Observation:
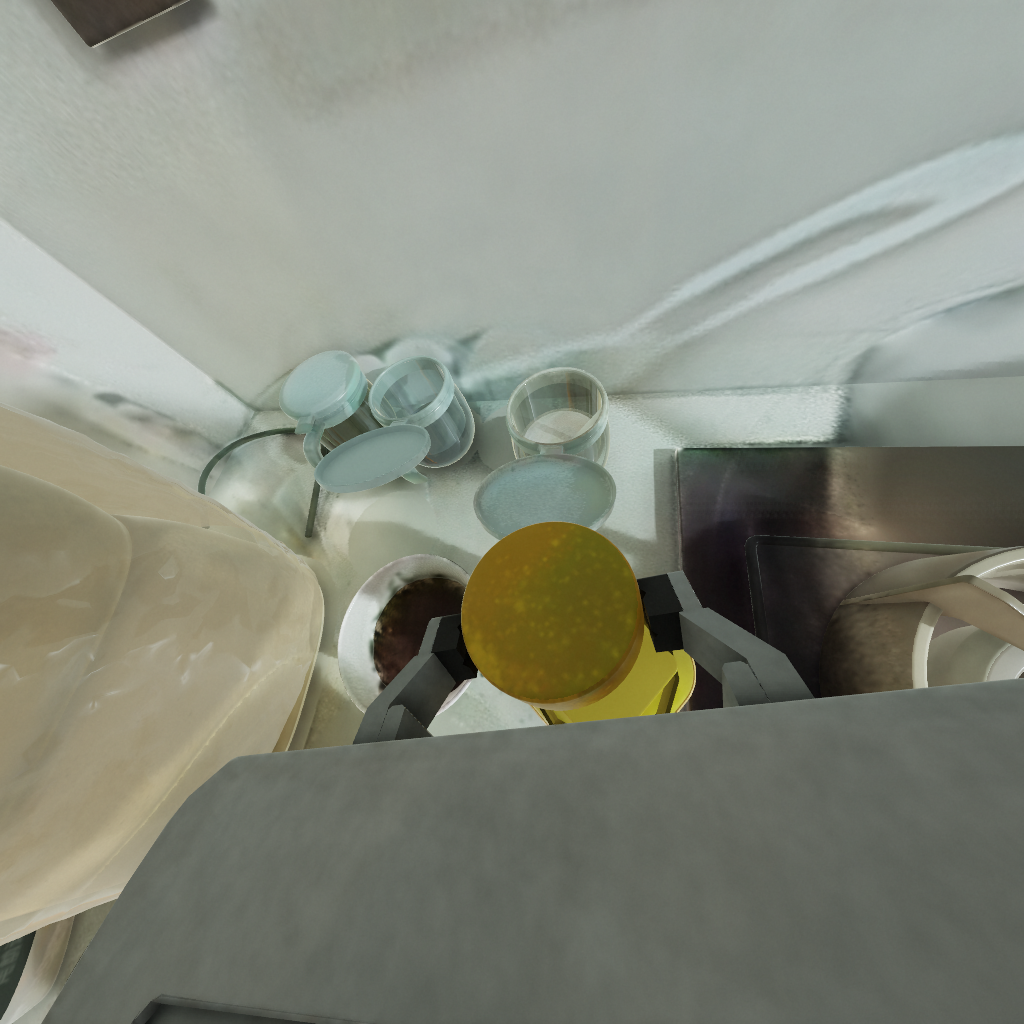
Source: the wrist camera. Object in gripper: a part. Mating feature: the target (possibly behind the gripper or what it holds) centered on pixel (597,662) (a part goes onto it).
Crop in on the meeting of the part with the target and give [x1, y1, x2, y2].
[370, 430, 780, 840]
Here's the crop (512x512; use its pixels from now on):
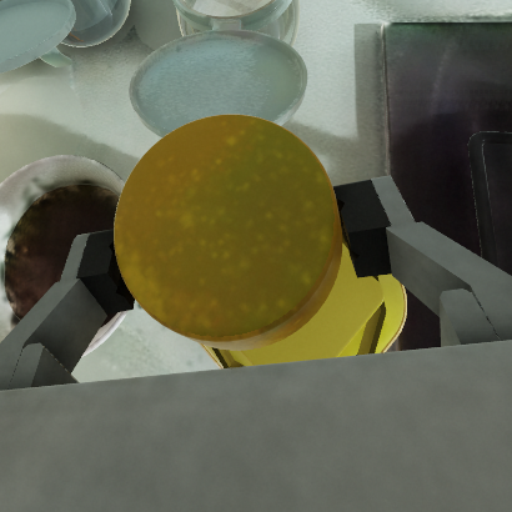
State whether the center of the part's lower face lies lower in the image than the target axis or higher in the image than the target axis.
Higher
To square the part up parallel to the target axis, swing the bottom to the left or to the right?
Left
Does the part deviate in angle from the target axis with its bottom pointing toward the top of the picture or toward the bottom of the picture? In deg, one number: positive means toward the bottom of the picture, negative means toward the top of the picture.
+9.7
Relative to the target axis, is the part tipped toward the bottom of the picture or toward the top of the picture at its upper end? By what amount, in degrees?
Up, 9.7 degrees
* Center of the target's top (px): [283, 290]
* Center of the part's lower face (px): [232, 232]
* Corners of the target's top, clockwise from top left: [275, 190], [393, 292], [293, 414], [184, 289]
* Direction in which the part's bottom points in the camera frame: [0.34, 0.54, 0.77]
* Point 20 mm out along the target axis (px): [284, 289]
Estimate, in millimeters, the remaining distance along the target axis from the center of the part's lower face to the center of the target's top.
Unclear from nearly end-on: about 0 to 13 mm. A side view would settle it.
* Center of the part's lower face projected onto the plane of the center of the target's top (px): [235, 235]
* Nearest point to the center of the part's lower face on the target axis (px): [283, 290]
